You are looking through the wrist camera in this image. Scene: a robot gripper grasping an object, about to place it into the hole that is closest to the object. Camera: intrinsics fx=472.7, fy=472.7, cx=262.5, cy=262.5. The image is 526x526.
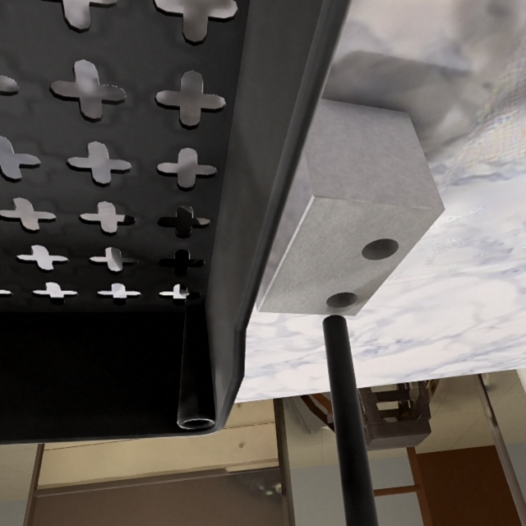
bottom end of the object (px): [334, 321]
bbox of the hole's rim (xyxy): [326, 292, 357, 307]
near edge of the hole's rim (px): [340, 292]
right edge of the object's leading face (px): [346, 319]
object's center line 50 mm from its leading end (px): [347, 418]
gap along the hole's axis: 6.5 mm
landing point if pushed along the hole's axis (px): [331, 309]
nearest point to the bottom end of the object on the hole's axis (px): [344, 311]

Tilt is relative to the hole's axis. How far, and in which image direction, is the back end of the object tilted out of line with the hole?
2° to the left

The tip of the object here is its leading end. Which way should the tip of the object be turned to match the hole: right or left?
Left

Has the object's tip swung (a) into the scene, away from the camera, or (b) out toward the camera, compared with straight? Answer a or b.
a

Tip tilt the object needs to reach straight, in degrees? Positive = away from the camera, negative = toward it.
-7°

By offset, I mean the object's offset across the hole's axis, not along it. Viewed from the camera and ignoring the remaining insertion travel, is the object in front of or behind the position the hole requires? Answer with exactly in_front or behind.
behind
